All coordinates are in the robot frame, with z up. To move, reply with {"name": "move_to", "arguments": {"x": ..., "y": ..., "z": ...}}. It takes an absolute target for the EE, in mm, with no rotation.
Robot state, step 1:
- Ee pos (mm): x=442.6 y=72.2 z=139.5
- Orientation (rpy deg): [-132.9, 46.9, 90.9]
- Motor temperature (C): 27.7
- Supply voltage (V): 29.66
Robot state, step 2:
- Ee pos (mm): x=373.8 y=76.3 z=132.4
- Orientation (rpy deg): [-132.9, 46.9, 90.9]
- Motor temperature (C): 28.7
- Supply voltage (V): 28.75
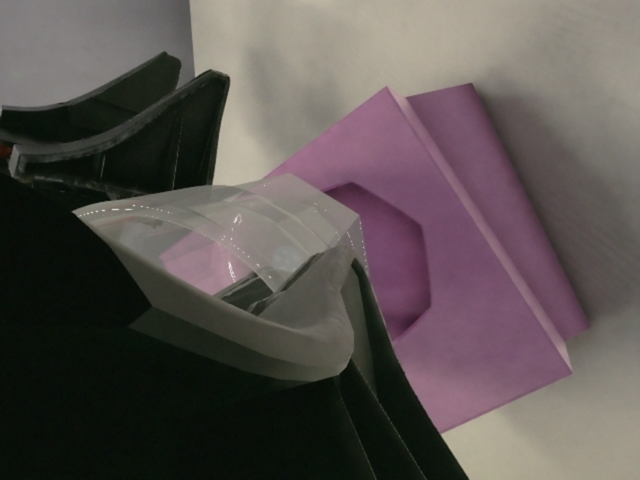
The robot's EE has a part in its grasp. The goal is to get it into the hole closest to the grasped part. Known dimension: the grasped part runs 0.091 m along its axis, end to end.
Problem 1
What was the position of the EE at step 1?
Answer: x=442.6 y=72.2 z=139.5

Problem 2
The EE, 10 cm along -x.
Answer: {"name": "move_to", "arguments": {"x": 273.8, "y": 76.3, "z": 132.4}}
